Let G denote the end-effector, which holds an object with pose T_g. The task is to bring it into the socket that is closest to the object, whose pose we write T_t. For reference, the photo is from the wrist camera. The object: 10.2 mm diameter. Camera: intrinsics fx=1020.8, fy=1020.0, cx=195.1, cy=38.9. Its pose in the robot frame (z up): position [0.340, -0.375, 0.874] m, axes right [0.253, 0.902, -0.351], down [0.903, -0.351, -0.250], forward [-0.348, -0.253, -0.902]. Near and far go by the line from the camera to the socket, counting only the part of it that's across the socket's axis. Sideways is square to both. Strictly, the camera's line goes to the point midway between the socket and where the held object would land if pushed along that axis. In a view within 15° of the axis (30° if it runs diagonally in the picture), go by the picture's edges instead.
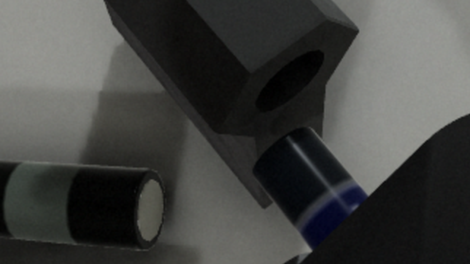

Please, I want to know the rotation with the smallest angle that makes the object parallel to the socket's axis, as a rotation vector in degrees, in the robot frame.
[0, 0, 1]
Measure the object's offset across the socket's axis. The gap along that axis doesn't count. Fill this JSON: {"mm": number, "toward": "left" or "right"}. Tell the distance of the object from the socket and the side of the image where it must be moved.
{"mm": 6.9, "toward": "right"}
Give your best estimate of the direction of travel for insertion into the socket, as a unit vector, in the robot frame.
[-0.92, -0.40, 0.00]
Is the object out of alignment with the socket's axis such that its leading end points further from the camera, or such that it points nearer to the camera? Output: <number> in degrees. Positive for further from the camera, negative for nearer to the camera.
0
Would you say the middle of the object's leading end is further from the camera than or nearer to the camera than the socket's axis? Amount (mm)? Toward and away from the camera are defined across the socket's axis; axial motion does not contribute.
Further, 7.2 mm
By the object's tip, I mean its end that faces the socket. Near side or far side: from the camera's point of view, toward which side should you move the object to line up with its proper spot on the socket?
Near side
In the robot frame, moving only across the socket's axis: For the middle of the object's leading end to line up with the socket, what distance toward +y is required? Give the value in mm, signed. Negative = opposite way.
6.9
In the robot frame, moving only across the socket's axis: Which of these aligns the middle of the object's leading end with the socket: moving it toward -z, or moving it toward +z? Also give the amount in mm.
+z, 6.6 mm
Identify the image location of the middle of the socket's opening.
[289, 81]
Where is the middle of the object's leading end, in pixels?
[276, 145]
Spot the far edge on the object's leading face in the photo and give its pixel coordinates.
[284, 153]
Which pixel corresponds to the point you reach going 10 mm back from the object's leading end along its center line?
[322, 201]
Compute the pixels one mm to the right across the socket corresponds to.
7.6
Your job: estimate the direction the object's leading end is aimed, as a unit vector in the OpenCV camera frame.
[-0.58, -0.70, 0.42]
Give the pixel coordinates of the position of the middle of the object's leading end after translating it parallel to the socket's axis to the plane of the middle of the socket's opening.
[262, 128]
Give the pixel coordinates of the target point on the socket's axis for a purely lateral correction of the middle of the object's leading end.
[305, 98]
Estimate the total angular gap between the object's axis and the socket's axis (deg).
1°
